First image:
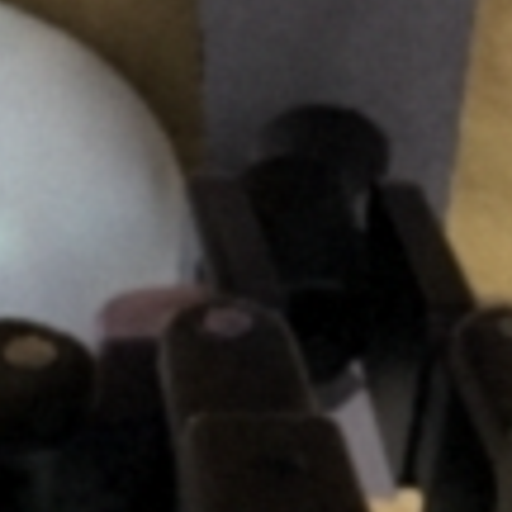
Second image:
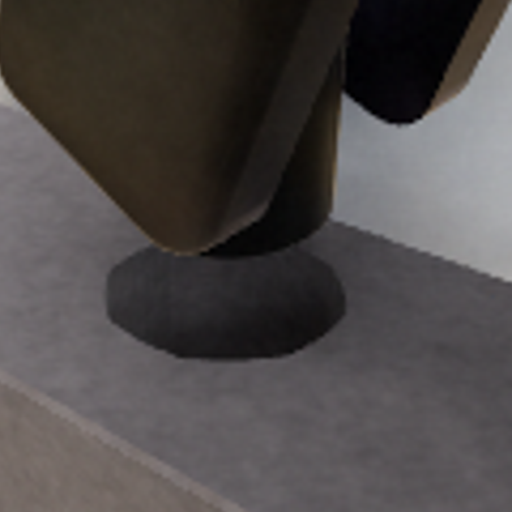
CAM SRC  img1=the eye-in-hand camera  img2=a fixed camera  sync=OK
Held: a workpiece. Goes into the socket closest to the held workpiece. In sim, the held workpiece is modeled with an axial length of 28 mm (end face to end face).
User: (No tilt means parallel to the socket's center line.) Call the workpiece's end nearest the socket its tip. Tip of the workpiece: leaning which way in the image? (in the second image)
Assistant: Right
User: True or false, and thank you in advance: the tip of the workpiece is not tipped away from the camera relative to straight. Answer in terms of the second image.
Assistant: False
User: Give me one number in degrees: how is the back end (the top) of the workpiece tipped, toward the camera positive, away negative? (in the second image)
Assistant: +6°
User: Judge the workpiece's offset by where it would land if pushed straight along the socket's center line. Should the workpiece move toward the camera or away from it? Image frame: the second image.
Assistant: toward
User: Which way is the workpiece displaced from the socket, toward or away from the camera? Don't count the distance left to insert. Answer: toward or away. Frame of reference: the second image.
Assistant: away
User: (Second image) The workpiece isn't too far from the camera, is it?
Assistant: Yes, it is.
